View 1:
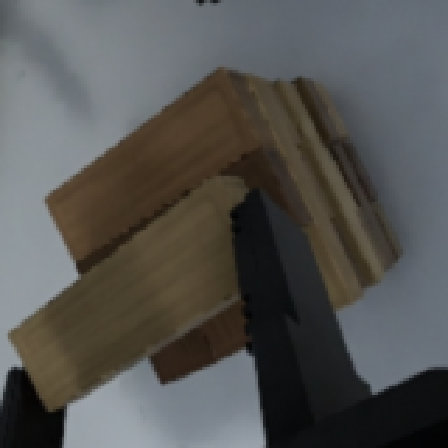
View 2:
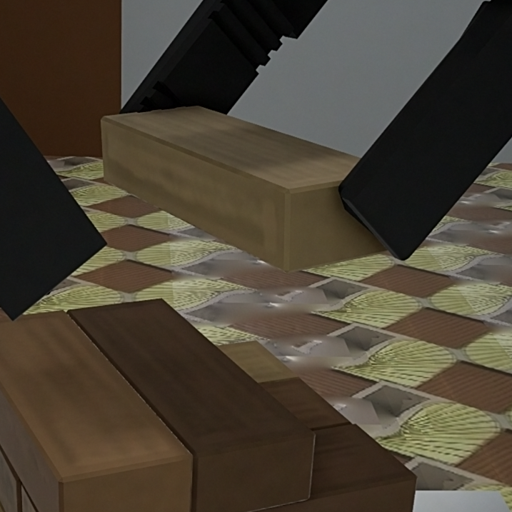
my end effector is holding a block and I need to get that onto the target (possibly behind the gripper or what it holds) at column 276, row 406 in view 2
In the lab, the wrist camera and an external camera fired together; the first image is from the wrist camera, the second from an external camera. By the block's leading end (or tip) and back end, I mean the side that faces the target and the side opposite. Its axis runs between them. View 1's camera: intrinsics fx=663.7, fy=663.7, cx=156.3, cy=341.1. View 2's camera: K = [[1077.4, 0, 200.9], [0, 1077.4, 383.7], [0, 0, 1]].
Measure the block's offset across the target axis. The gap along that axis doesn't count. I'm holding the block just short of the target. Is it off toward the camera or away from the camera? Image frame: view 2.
It's off toward the camera.
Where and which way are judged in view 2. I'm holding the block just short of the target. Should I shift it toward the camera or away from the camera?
I should shift it away from the camera.
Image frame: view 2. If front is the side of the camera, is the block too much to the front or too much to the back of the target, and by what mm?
Too much to the front, 2.7 mm.
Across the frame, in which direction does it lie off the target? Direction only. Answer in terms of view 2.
left
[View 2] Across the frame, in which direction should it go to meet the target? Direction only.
right
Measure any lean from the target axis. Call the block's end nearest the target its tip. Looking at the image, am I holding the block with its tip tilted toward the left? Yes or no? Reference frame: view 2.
No
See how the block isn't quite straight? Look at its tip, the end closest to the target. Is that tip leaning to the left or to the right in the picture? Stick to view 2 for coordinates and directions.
Right
